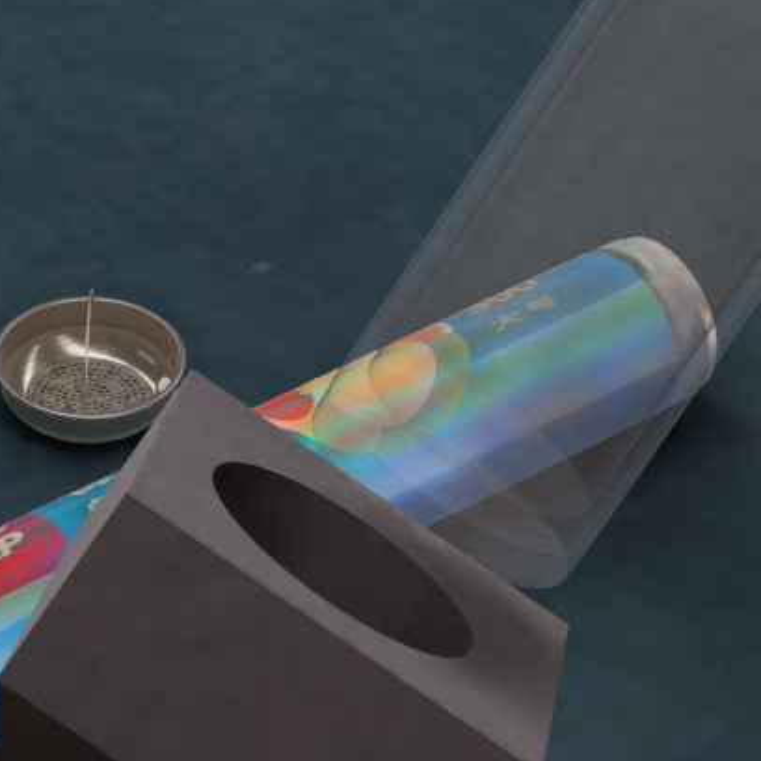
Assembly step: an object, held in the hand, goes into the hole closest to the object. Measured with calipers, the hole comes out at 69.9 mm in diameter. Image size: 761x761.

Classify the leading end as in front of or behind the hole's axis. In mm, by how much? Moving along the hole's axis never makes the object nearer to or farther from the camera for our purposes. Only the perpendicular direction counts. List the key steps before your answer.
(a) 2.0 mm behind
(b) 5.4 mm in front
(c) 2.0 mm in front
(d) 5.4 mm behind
Leading end at [438, 495], hole at [343, 558]
Gap along the axis ≈ 25.9 mm
Pushed straight in, it lands at [372, 587]
Its miss has a component of 6.7 px toward the viewer
Scale that way ≈ 1.24 px/mm
Offset = 6.7 / 1.24 = 5.4 mm
=> b
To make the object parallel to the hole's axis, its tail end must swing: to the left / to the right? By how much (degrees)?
1° right
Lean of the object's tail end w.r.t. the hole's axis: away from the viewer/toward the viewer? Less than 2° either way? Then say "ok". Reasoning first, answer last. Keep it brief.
If it were straight, the object would be seen about 75° from end-on
It's seen about 71° from end-on
Its tail end leans 75 - 71 = 4° toward the viewer, so its leading end points away from the viewer
=> toward
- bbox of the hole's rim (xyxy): [212, 462, 473, 658]
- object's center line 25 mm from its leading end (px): [499, 405]
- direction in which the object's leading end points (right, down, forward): [-0.50, 0.79, 0.34]
